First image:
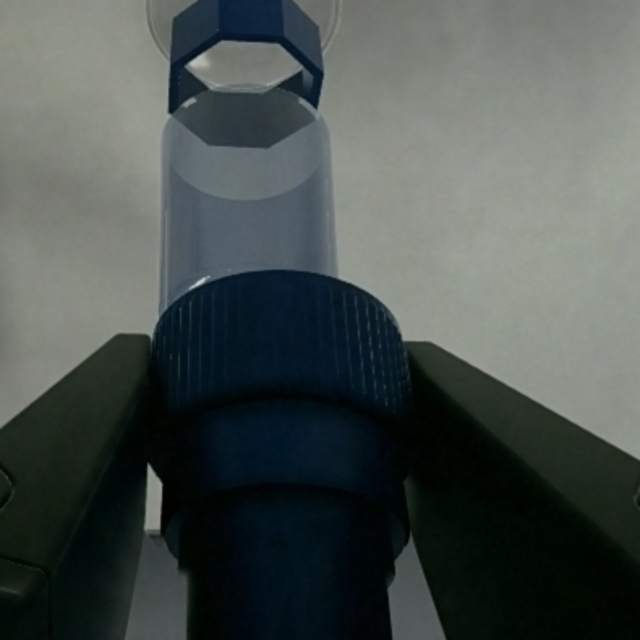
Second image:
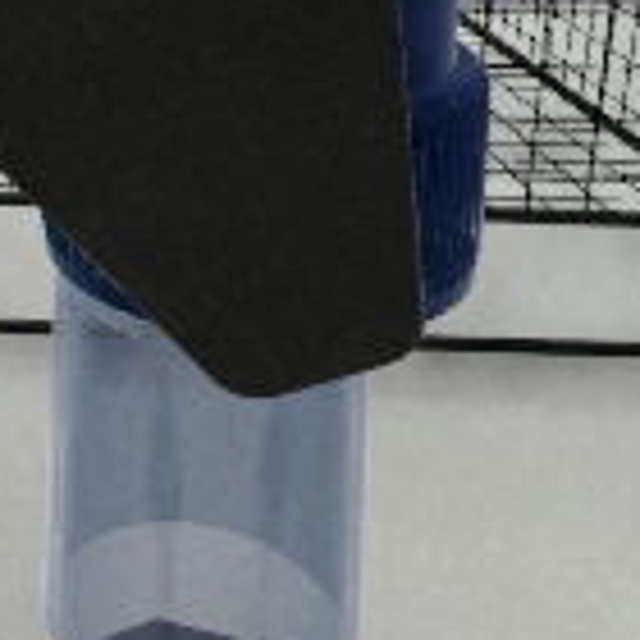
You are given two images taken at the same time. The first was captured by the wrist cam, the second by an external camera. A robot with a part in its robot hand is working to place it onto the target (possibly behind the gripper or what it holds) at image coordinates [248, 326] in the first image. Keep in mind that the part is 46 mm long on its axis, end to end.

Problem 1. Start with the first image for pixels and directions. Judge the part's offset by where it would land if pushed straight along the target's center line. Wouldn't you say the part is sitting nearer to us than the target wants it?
No
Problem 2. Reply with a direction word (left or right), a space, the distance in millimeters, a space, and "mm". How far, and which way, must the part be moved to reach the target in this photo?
left 2.9 mm
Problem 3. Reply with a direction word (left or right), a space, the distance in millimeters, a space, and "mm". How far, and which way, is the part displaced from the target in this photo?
right 2.9 mm
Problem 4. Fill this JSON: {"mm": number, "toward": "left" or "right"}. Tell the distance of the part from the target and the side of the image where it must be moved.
{"mm": 2.9, "toward": "left"}
